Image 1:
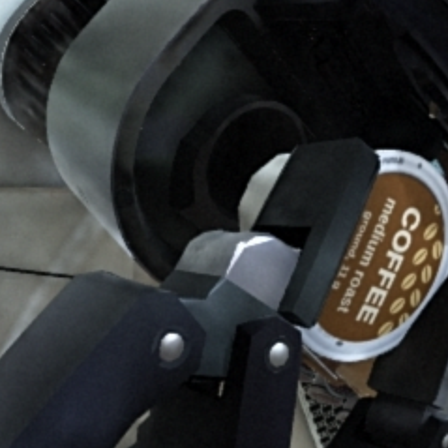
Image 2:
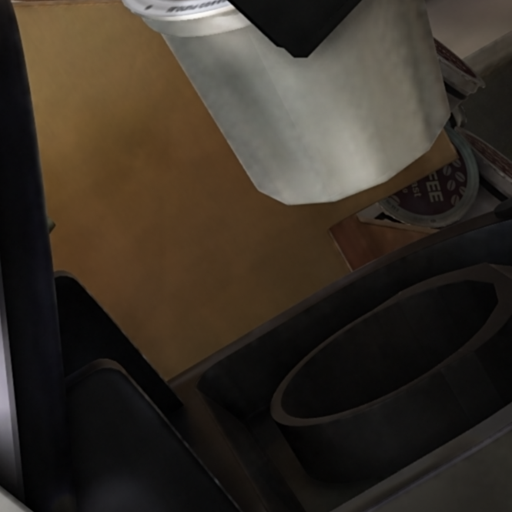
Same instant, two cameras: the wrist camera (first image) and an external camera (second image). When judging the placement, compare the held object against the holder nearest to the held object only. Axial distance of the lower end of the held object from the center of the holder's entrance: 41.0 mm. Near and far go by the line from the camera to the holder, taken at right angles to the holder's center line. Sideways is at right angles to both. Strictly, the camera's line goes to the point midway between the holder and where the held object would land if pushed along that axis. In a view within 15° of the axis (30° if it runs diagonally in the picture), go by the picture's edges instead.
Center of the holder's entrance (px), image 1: (257,166)
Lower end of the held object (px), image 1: (292,212)
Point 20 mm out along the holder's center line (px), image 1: (290,182)
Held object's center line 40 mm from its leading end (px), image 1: (370,254)
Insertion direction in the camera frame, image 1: [-0.70, -0.31, 0.65]
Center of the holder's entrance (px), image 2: (388,349)
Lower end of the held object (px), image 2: (352,143)
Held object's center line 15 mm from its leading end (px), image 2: (322,73)
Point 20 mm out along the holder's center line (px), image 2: (338,260)
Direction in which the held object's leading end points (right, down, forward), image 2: [0.44, 0.76, 0.49]
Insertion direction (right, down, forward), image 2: [0.51, 0.82, 0.25]
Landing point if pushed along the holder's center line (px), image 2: (459,334)
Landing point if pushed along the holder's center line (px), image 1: (220,171)
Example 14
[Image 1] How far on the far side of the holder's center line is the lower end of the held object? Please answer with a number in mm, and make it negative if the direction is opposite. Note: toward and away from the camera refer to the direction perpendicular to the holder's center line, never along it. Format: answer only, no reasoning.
-15
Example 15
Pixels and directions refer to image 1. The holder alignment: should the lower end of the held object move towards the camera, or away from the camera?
Away
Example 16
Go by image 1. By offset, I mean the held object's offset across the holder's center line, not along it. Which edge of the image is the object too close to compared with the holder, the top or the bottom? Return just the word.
bottom
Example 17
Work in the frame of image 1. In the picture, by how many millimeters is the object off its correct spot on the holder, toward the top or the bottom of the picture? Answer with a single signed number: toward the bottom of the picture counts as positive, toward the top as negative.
+8 mm
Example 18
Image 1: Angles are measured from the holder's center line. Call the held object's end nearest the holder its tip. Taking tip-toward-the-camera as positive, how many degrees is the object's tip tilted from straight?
-15 degrees
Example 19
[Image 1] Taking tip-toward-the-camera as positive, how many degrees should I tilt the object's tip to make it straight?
15 degrees
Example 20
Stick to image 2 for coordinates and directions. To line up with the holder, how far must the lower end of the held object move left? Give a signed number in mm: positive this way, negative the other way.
12
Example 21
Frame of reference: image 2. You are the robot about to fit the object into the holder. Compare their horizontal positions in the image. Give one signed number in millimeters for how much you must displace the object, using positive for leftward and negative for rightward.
+12 mm
